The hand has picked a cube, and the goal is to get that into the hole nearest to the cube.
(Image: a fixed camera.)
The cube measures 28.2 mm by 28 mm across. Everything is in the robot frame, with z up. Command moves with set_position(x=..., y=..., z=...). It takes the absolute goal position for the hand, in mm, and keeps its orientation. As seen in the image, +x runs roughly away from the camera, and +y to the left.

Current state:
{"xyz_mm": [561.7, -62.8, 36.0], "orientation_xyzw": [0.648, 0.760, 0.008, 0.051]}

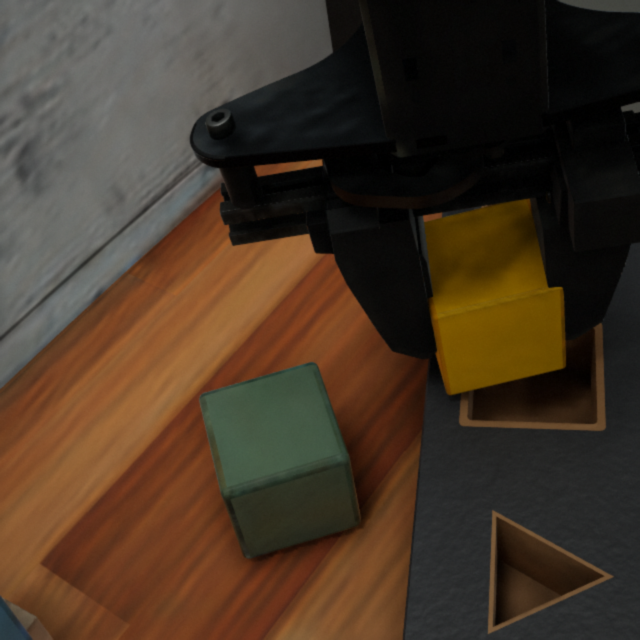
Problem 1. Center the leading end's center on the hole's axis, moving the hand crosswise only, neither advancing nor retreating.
set_position(x=554.5, y=-72.2, z=36.0)
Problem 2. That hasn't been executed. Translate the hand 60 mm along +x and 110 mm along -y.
set_position(x=621.7, y=-172.8, z=36.0)
